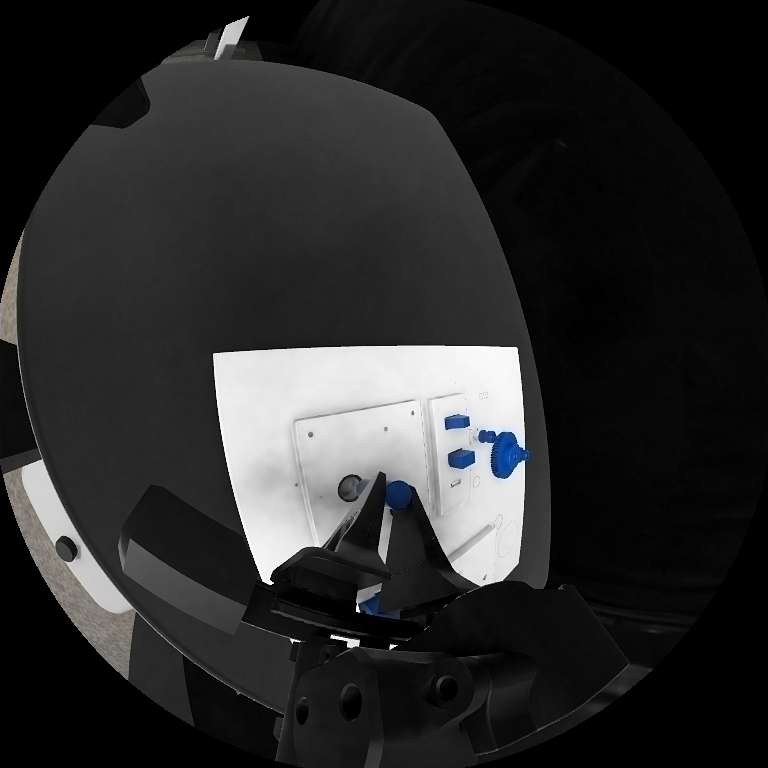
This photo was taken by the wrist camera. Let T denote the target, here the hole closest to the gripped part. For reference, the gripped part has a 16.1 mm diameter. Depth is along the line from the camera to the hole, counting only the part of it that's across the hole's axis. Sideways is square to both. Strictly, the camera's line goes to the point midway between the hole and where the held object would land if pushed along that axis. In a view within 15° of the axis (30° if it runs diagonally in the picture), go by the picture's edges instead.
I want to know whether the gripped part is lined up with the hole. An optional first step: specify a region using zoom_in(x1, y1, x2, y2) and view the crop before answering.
zoom_in(320, 430, 450, 560)
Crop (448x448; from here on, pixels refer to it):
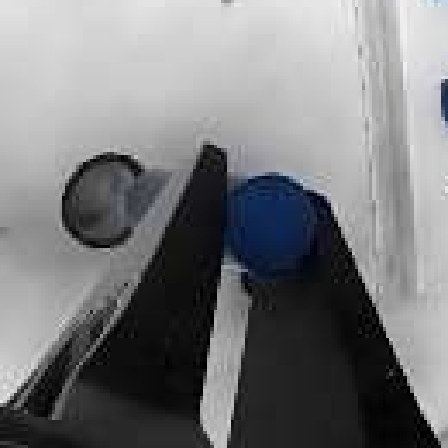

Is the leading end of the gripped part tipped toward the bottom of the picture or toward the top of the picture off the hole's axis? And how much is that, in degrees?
Down, 5°

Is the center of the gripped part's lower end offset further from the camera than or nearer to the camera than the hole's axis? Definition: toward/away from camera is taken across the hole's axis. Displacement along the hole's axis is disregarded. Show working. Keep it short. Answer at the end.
Leading end at (162, 206), hole at (106, 201)
Gap along the axis ≈ 14.5 mm
Pushed straight in, it lands at (125, 188)
Its miss has a component of 11.0 px further from the camera
Scale that way ≈ 3.92 px/mm
Offset = 11.0 / 3.92 = 2.8 mm
Answer: Further

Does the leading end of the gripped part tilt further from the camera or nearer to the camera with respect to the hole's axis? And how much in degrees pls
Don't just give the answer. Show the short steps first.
Leading end at (162, 206)
30 mm back along its center line: (221, 216)
If it were straight, that would be at (255, 247)
The difference has a component of 38.3 px nearer to the camera
At about 4.3 px/mm, that's 38.3 / 4.3 = 8.9 mm
Its rear end leans asin(8.9 / 30) = 17° that way, so its leading end points further from the camera
Answer: Further, 17°
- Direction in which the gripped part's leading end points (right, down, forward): [-0.39, 0.29, 0.87]
